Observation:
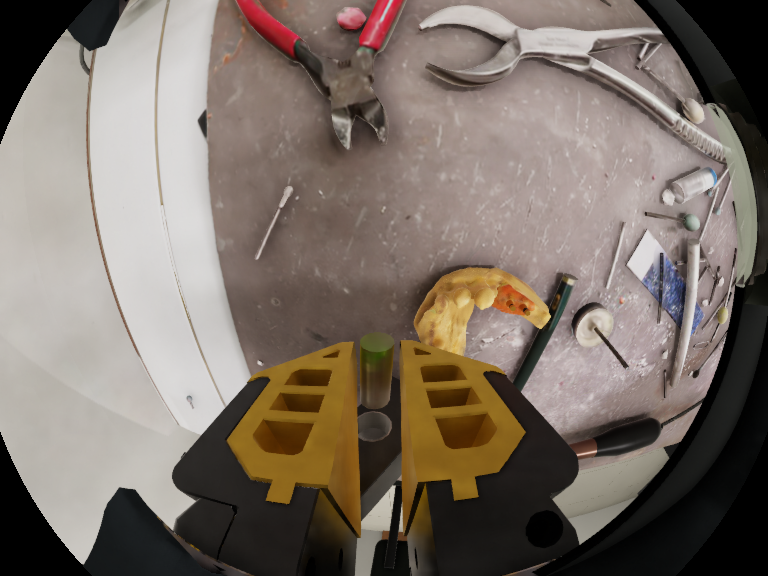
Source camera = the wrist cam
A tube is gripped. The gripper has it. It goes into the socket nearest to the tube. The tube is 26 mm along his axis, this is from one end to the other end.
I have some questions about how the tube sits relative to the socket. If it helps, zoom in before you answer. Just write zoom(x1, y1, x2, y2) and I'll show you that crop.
zoom(300, 310, 490, 500)
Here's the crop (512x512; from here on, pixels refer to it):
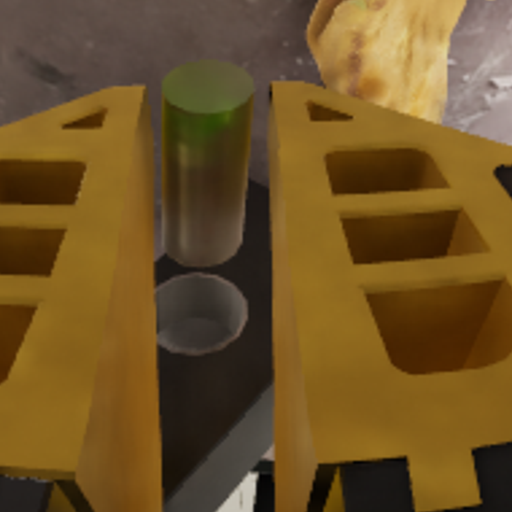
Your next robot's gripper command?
Move the tube 4.5 mm away from the viewer. Then slide it straight in.
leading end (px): [201, 237]
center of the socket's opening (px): [195, 312]
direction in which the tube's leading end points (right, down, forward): [-0.04, 0.92, 0.39]
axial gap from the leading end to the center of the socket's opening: 23.5 mm
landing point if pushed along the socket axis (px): [199, 333]
